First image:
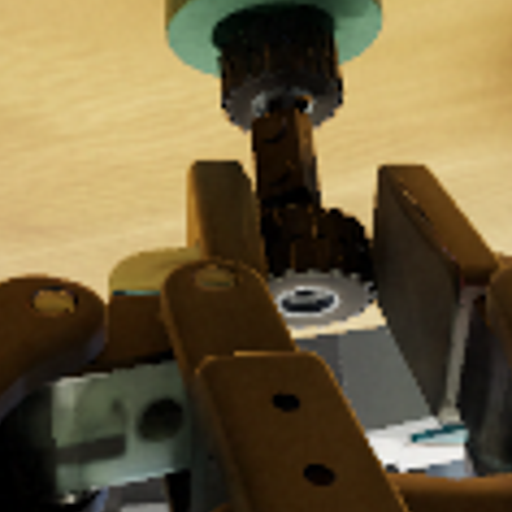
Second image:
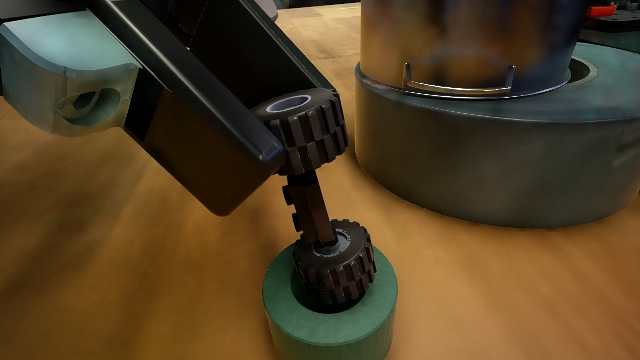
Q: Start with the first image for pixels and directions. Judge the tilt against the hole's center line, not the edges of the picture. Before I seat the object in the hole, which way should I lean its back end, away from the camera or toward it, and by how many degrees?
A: Away from the camera, by 11 degrees.
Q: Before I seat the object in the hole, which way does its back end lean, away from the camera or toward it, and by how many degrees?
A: Toward the camera, by 11 degrees.
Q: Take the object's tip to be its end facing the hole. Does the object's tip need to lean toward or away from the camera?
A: It needs to lean toward the camera.
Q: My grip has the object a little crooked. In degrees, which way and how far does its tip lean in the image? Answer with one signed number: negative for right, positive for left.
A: 2°
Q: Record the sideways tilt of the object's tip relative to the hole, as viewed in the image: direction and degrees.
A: Left, 2°
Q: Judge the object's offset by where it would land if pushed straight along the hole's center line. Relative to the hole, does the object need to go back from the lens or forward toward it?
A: Forward toward the lens, 3 mm.
